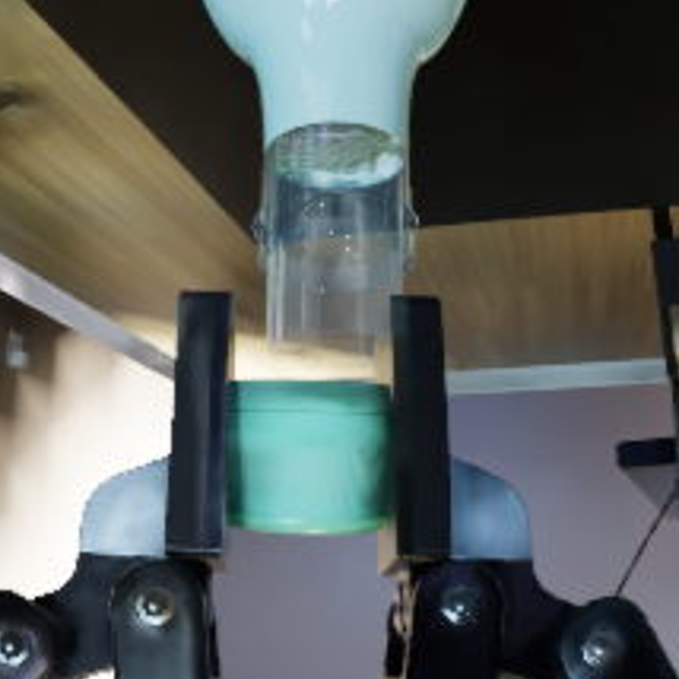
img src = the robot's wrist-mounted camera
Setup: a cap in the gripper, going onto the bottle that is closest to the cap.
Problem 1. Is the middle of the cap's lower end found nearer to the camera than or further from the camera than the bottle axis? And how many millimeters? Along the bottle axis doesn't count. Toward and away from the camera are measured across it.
1.9 mm further
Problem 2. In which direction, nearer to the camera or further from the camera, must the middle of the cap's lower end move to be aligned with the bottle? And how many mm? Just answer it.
1.9 mm nearer
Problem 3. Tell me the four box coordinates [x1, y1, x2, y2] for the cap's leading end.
[220, 378, 396, 390]
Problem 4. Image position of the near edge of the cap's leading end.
(306, 378)
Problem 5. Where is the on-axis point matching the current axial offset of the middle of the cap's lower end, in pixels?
(335, 382)
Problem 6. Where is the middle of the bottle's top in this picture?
(335, 350)
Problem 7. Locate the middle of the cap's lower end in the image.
(308, 384)
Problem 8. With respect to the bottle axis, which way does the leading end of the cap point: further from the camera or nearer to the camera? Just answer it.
Nearer
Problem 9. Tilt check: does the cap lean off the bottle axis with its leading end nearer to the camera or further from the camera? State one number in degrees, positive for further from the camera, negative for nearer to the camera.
-10.1
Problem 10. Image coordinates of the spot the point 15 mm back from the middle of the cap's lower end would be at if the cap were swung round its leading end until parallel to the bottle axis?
(306, 487)
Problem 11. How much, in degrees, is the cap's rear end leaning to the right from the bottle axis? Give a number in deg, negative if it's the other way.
-1.1
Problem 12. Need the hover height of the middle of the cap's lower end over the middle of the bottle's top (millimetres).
4.7
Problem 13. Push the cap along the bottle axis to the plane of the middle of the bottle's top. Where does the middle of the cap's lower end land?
(309, 353)
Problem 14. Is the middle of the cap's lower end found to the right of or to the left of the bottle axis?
Left
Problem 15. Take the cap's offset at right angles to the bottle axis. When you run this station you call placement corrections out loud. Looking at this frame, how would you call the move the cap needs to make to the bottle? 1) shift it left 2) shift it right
2
